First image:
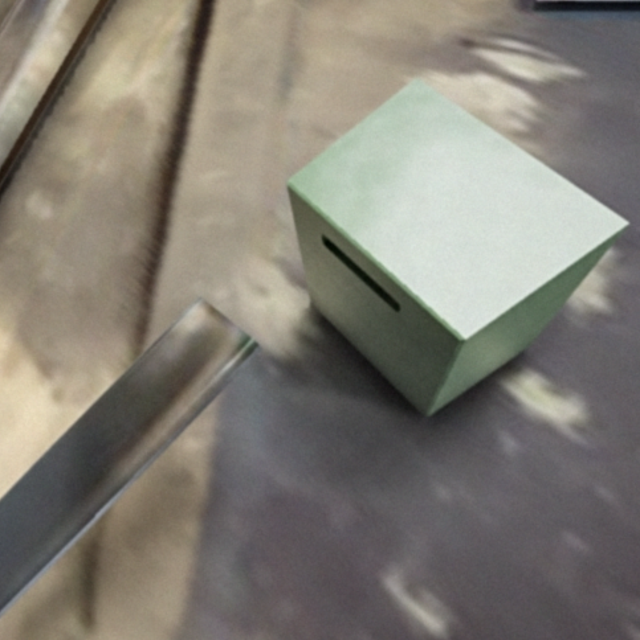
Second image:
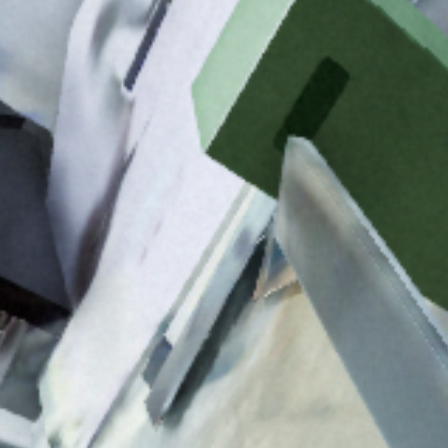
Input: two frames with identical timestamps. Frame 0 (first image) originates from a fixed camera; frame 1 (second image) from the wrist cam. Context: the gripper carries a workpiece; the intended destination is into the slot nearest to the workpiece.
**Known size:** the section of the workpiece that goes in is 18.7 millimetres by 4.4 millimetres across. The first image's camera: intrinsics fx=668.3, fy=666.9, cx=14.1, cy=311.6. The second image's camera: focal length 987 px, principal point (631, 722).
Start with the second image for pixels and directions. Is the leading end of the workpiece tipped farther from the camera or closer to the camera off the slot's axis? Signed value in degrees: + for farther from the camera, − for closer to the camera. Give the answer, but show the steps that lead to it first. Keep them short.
If it were straight, the workpiece would be seen about 26° from end-on
It's seen about 24° from end-on
Its back end leans 26 - 24 = 2° closer to the camera, so its leading end points farther from the camera
So: 2

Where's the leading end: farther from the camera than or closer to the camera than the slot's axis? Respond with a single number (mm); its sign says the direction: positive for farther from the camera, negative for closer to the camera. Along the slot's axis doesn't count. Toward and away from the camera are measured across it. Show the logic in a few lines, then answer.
The second image: leading end at (292, 190), slot at (310, 110)
The first image: leading end at (229, 321), slot at (359, 272)
Let g be the gap along the axis, d the offset away from the second image's camera, and s the offset to the right in the second image
s ≈ -7.5 mm
In the second image it looks 10.9 mm out along the axis: 0.39 g + 0.92 d + 0.04 s = 10.9
In the first image it looks 23.5 mm out along the axis: 0.97 g + 0.21 d + 0.1 s = 23.5
Solving: g = 24.6 mm, d = 1.7 mm
So: 1.7

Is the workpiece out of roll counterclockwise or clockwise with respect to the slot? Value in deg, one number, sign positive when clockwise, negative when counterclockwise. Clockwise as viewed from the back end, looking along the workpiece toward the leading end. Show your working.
Across its leading end, its midline runs from (279, 187) to (304, 193)
Matched to the slot, that would run from (281, 182) to (303, 197)
So it's rolled about 20° counterclockwise
So: -20
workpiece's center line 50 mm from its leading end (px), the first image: (60, 494)
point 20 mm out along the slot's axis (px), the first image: (273, 336)
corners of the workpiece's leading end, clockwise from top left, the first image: (198, 294), (254, 340), (264, 350), (208, 304)
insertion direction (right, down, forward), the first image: [0.76, -0.63, -0.17]
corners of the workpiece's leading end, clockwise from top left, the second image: (287, 133), (313, 140), (296, 242), (272, 237)
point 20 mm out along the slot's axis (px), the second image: (326, 159)
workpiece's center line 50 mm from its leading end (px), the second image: (375, 326)
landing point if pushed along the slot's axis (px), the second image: (274, 127)
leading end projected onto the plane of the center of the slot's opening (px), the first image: (333, 241)
